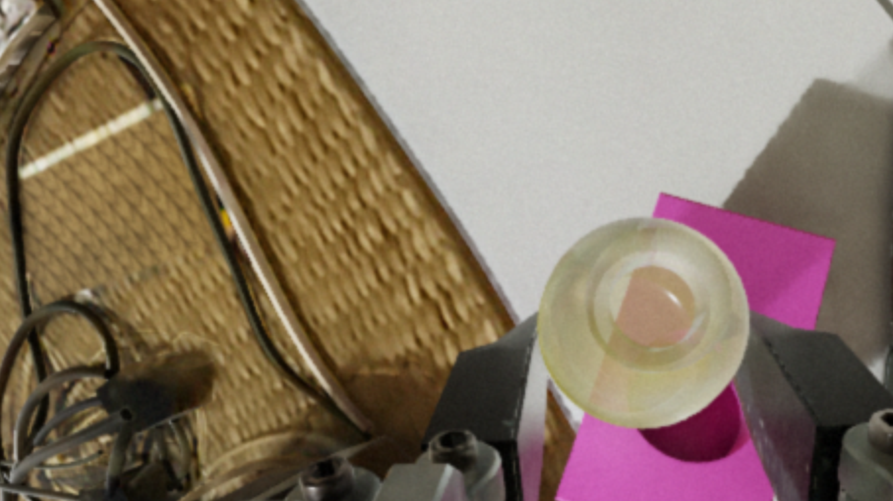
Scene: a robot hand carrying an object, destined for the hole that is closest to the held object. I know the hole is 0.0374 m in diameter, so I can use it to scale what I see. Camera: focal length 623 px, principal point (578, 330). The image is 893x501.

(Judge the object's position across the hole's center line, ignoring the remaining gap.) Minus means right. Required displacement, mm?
-18.5 mm
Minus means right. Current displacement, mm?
18.5 mm
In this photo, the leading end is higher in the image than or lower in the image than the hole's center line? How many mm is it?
12.5 mm higher
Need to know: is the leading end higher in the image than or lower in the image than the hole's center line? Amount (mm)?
12.5 mm higher
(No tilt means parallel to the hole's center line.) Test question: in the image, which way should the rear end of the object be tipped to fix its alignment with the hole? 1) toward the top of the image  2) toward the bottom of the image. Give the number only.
1
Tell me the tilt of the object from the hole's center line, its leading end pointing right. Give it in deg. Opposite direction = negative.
-1.0
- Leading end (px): (626, 344)
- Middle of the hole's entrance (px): (694, 393)
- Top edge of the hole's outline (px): (691, 328)
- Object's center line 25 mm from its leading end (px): (630, 338)
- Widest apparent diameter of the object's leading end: 124 px
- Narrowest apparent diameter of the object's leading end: 122 px
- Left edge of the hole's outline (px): (626, 394)
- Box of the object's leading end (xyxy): [564, 283, 688, 406]
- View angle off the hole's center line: 14.0°
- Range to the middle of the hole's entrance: 17.4 cm
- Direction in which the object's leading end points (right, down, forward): [0.04, 0.08, 1.00]
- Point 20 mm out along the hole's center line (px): (705, 376)
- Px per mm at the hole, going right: 3.7
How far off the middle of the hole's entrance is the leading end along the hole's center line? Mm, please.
Can't tell exactly from nearly end-on: roughly 0 to 13 mm. A look from the side would help.
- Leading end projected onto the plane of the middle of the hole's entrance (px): (626, 350)
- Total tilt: 13.0°
